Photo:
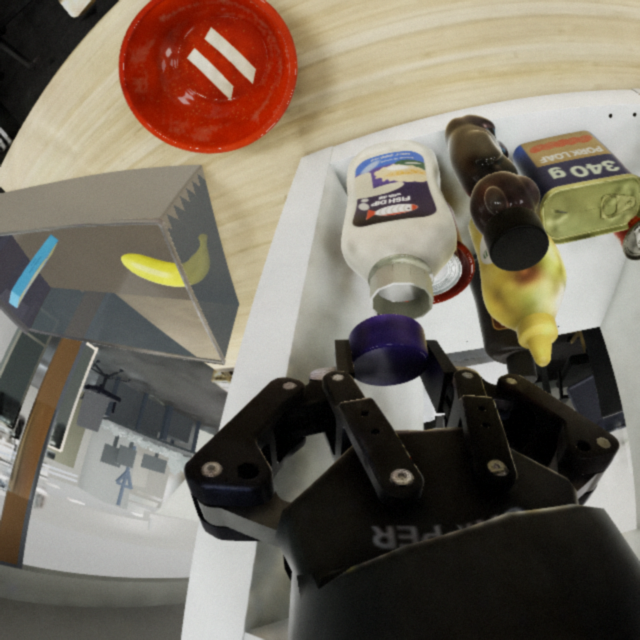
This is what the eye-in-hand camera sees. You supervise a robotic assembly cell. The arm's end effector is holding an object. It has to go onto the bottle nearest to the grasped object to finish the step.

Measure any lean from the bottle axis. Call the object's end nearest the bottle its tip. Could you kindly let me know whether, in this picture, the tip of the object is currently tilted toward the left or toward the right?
The tip is tilted toward the left.
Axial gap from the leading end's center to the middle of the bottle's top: 23 mm
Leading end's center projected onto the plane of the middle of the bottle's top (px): [385, 303]
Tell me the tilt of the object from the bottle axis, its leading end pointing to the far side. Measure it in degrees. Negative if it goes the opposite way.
3
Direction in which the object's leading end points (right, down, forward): [0.02, -0.79, 0.62]
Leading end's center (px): [385, 338]
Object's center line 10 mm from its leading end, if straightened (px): [385, 355]
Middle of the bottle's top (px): [401, 303]
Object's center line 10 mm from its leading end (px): [387, 355]
